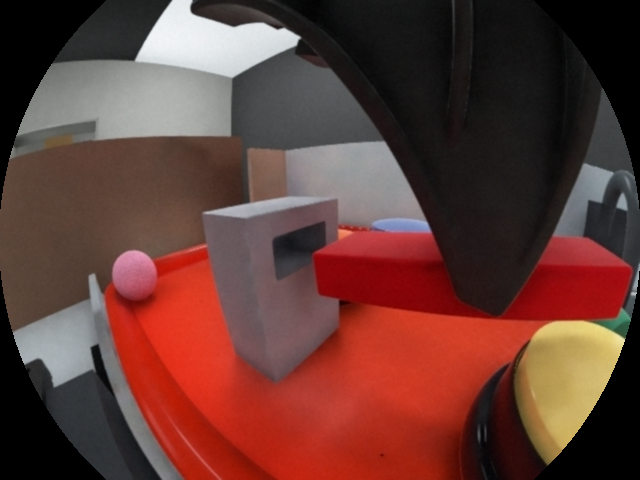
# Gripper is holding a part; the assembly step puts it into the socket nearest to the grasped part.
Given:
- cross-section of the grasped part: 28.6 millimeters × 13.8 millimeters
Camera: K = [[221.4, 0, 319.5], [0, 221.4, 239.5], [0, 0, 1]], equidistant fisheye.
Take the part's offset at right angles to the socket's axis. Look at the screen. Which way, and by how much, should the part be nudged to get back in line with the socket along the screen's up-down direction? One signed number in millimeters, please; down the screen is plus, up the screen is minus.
-1.5 mm
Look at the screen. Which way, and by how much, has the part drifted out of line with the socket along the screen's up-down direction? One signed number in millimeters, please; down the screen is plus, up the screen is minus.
+1.5 mm
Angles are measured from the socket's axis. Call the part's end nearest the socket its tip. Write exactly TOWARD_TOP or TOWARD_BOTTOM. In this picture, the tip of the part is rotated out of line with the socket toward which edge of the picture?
TOWARD_BOTTOM
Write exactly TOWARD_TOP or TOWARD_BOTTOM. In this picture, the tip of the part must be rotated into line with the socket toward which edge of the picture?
TOWARD_TOP
